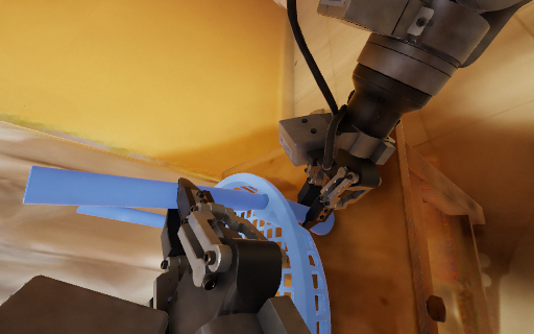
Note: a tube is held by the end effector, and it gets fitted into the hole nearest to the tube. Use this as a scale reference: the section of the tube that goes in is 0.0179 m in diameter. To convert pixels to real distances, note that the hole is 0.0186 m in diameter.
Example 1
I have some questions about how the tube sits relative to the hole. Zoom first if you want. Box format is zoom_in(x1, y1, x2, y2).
zoom_in(200, 140, 310, 250)
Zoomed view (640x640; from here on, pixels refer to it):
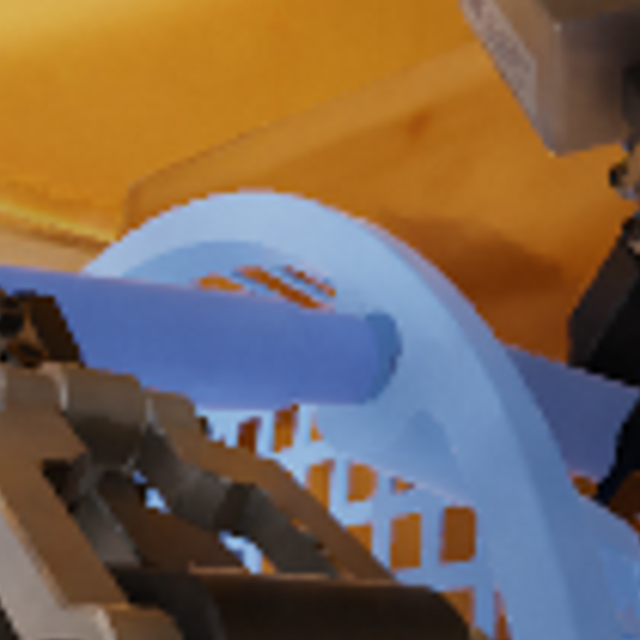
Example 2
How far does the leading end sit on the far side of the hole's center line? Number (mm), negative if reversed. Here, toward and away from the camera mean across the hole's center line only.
+2.2
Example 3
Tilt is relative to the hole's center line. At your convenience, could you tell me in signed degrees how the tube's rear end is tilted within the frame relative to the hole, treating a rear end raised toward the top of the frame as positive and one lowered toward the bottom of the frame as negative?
-9°
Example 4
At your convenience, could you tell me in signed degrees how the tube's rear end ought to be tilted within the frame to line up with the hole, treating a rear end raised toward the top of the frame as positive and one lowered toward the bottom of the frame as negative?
+9°
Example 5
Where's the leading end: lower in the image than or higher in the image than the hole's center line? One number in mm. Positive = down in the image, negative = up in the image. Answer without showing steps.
+1.5
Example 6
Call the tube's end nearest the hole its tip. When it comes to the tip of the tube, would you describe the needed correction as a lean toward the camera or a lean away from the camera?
Toward
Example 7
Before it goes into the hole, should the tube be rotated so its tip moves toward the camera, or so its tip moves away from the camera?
It should be rotated so its tip moves toward the camera.
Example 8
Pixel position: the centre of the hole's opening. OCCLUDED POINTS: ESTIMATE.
(369, 357)
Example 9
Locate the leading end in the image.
(347, 359)
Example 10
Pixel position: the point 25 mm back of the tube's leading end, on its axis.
(251, 351)
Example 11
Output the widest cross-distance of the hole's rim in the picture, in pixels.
97
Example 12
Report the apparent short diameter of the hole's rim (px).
55
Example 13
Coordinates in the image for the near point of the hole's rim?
(396, 365)
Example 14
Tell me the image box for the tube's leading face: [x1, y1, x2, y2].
[315, 313, 381, 405]
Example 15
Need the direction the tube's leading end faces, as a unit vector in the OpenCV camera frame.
[0.67, 0.16, 0.72]
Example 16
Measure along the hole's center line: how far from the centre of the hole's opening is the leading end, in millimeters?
3.3 mm
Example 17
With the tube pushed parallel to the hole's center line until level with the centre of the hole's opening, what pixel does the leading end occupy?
(360, 363)
